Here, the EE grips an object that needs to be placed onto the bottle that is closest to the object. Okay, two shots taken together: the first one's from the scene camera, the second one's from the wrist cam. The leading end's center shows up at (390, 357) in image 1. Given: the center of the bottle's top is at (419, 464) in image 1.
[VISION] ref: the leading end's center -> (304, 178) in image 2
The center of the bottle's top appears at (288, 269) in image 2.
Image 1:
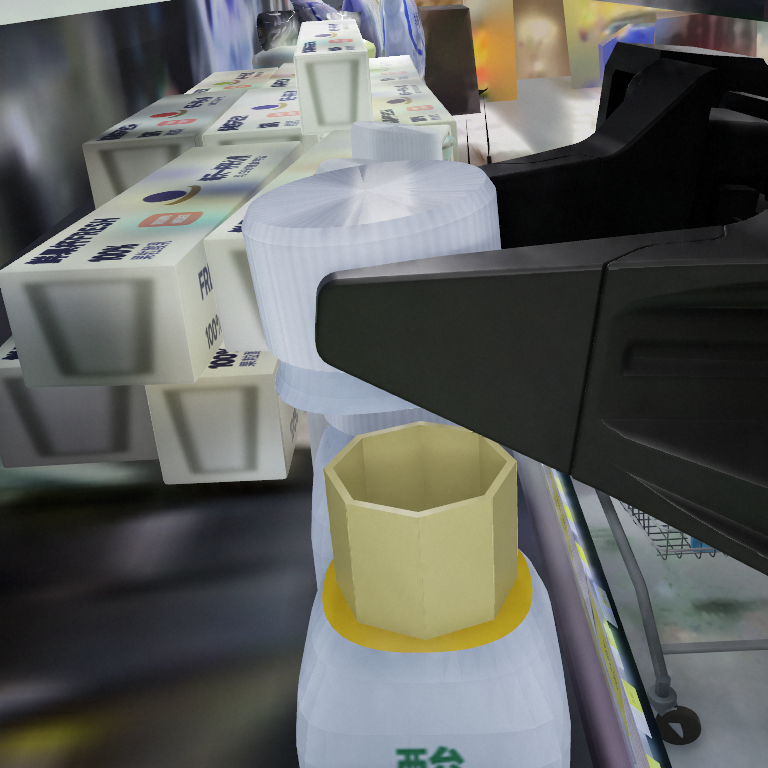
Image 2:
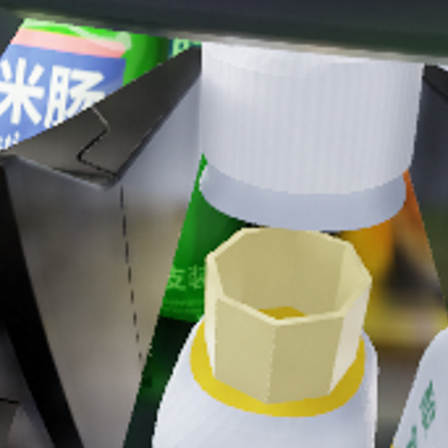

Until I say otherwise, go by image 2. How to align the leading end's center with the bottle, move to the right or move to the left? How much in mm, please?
Left, 1.1 mm
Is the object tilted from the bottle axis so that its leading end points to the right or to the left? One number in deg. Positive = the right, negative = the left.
1
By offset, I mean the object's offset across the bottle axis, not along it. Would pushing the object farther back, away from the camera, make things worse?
Yes
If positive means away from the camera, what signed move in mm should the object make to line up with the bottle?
-3.4 mm
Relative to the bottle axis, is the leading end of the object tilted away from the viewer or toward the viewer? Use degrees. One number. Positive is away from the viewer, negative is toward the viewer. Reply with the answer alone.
-4
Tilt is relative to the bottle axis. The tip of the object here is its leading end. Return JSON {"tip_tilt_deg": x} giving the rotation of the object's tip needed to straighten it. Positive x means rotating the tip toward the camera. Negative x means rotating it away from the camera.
{"tip_tilt_deg": -4}
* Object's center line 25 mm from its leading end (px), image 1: (367, 200)
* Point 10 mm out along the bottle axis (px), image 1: (415, 409)
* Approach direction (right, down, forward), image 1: [0.07, 0.91, 0.41]
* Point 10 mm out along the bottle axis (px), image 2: (292, 227)
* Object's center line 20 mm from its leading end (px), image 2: (312, 71)
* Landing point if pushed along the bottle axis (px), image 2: (295, 259)
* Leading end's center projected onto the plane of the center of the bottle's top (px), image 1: (398, 463)
